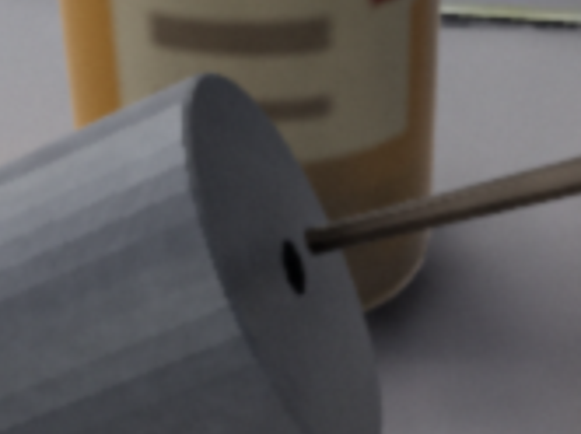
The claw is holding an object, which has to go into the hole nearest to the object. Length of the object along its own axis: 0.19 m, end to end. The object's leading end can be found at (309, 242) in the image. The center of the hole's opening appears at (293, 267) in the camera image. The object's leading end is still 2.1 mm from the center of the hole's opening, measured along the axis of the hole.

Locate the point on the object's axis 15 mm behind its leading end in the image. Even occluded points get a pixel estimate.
(444, 208)

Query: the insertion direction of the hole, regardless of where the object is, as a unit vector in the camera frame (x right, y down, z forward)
[-0.89, 0.35, 0.29]

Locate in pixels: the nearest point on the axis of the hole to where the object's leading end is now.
(311, 259)

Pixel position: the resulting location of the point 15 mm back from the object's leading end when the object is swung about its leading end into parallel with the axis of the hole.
(441, 187)

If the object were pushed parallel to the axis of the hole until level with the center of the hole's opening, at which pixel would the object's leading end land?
(292, 249)

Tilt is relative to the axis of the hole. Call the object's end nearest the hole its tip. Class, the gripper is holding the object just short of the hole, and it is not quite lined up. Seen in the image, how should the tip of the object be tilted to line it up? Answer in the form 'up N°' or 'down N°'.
down 8°

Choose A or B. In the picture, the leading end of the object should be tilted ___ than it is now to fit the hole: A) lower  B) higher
A

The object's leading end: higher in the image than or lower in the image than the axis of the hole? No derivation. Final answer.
higher

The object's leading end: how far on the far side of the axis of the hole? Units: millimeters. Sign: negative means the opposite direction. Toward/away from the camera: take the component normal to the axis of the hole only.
2.0
